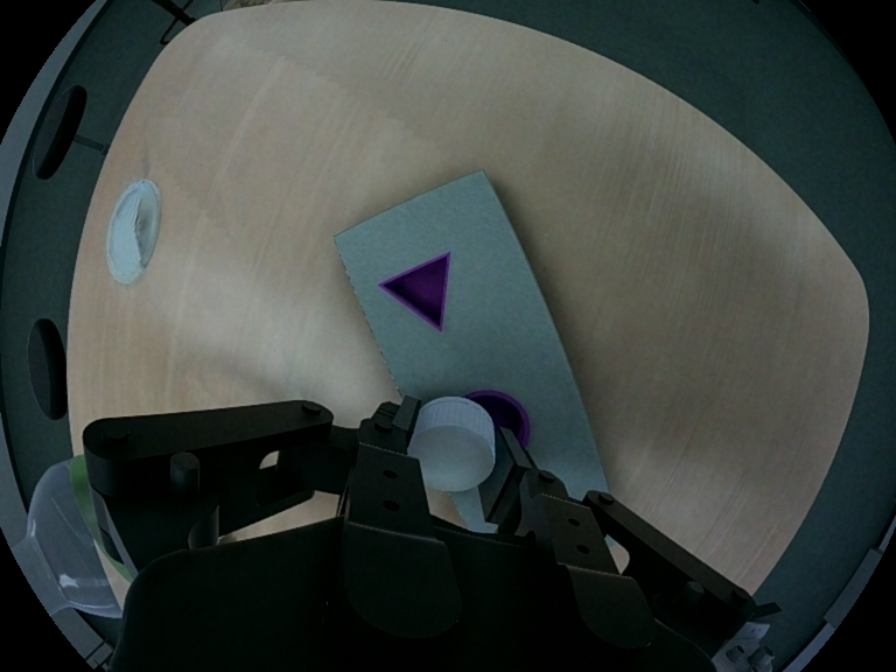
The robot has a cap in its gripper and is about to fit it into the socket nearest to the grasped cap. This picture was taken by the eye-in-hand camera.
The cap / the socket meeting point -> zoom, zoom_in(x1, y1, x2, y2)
zoom_in(310, 270, 580, 540)
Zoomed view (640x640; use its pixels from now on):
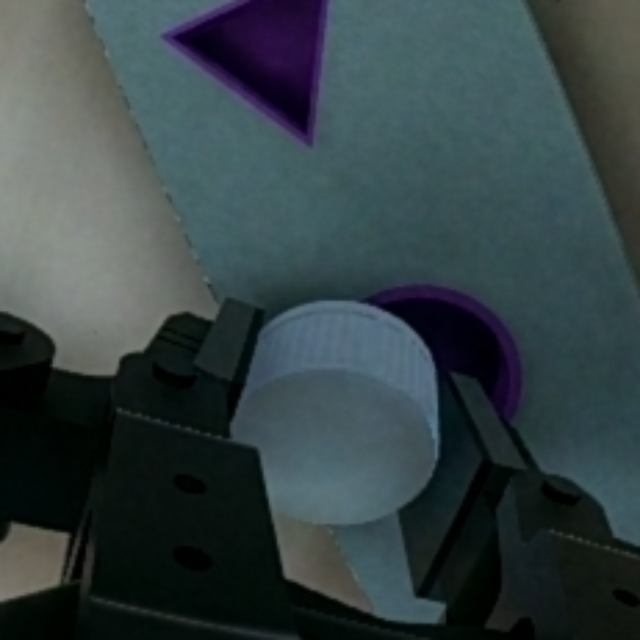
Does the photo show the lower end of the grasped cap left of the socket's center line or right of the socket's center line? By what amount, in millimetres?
Left, 12.8 mm
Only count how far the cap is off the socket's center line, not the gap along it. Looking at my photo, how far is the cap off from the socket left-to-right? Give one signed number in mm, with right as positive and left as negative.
-12.8 mm
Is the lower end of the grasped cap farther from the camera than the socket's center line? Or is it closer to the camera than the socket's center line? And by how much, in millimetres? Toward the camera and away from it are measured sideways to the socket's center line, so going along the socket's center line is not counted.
Closer, 5.5 mm
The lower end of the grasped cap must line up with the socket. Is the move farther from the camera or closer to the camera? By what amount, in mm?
Farther, 5.5 mm
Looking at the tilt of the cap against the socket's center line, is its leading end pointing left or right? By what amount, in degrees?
Right, 3°
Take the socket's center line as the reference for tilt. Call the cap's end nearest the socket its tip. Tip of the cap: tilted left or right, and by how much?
Right by 3°
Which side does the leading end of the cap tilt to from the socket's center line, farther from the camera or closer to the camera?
Closer
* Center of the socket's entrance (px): (417, 386)
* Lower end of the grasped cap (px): (339, 382)
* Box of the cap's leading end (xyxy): [244, 299, 436, 455]
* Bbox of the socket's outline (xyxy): [324, 298, 509, 468]
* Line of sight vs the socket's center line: 22°
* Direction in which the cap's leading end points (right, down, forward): [0.08, -0.32, 0.94]
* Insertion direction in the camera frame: [0.05, -0.08, 1.00]
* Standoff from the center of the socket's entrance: 10.5 mm
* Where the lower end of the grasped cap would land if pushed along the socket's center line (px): (341, 361)
